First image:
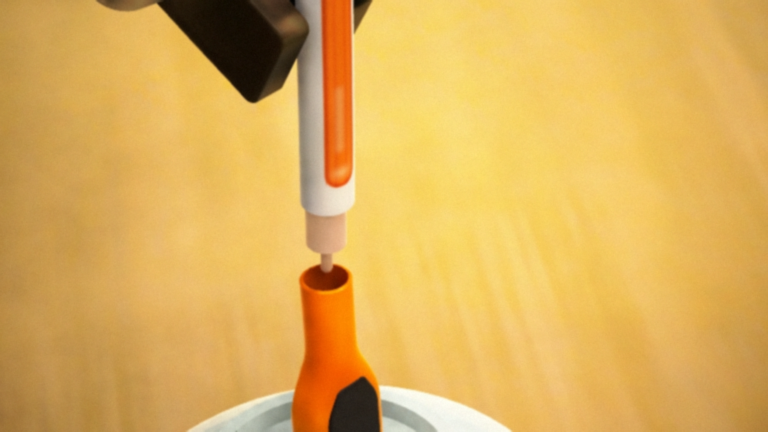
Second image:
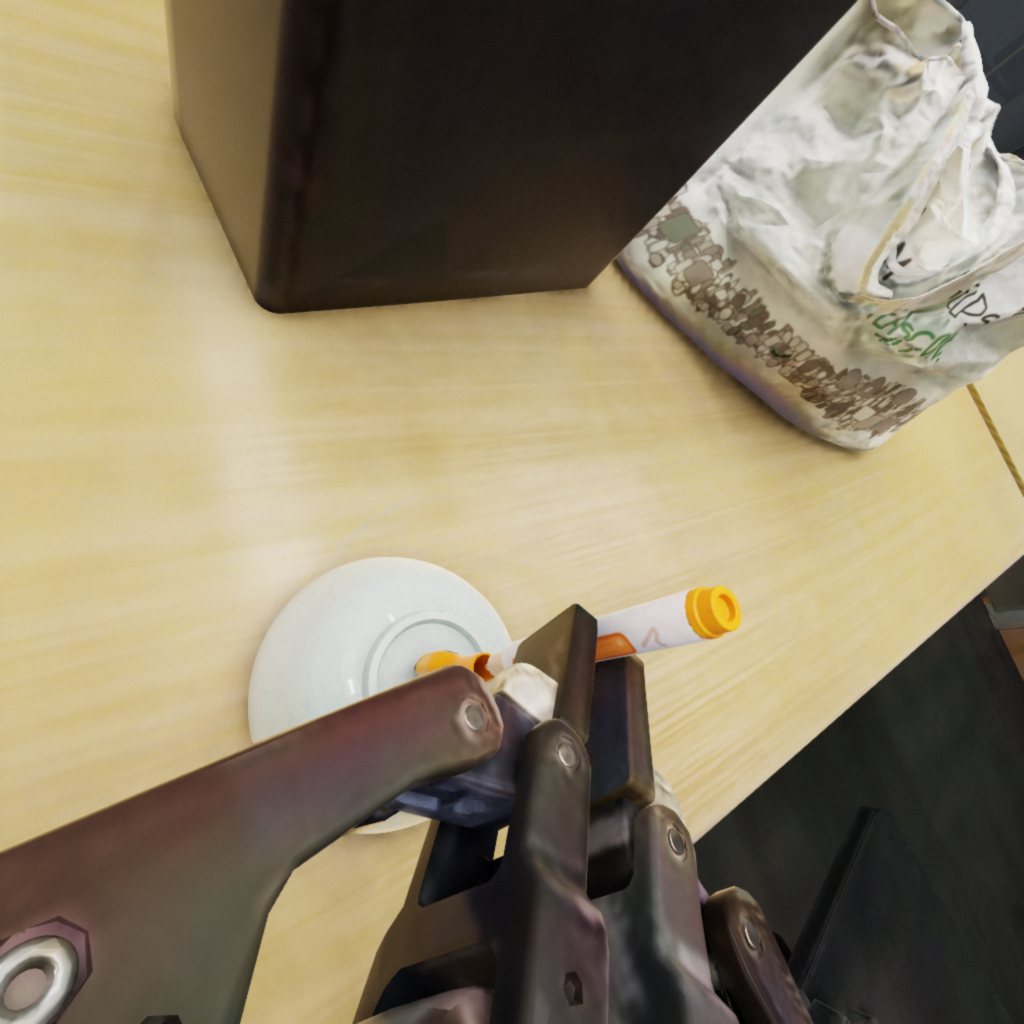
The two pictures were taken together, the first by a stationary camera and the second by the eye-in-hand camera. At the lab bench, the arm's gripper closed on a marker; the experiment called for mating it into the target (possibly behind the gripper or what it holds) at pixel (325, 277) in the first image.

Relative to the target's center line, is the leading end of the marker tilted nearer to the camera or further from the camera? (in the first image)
Further
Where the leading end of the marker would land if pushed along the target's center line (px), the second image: (485, 667)
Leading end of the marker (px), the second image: (486, 667)
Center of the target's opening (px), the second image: (485, 668)
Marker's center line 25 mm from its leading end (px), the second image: (528, 657)
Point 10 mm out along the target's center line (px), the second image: (499, 666)
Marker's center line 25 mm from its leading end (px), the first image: (324, 166)
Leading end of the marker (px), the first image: (326, 271)
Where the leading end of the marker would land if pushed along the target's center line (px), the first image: (327, 277)
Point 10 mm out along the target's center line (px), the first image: (322, 235)
